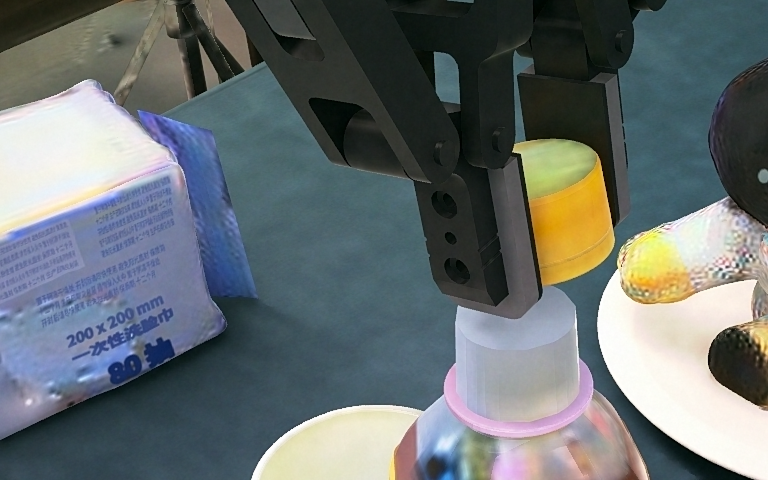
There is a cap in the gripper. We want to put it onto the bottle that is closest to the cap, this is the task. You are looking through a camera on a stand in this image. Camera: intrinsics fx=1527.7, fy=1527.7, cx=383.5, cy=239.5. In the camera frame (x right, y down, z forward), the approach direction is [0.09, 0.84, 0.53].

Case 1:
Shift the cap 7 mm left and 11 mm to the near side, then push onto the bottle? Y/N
No. Swing the cap's tail end 8° right and 5° to the near side, pivoting on its lower end. Then make that move, and push it straight on.

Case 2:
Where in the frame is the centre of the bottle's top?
[515, 314]

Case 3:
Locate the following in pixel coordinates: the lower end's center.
[543, 251]

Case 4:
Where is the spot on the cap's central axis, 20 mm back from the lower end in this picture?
[526, 172]

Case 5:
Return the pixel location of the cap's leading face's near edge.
[545, 286]

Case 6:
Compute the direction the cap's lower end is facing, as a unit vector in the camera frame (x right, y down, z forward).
[0.23, 0.87, 0.43]

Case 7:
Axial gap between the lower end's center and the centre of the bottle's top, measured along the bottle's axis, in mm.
9 mm

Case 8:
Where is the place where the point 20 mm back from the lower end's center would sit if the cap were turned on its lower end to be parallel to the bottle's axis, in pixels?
[540, 174]

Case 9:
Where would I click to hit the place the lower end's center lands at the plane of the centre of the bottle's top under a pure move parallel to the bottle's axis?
[545, 284]

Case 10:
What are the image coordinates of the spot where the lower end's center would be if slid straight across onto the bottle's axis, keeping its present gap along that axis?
[513, 280]
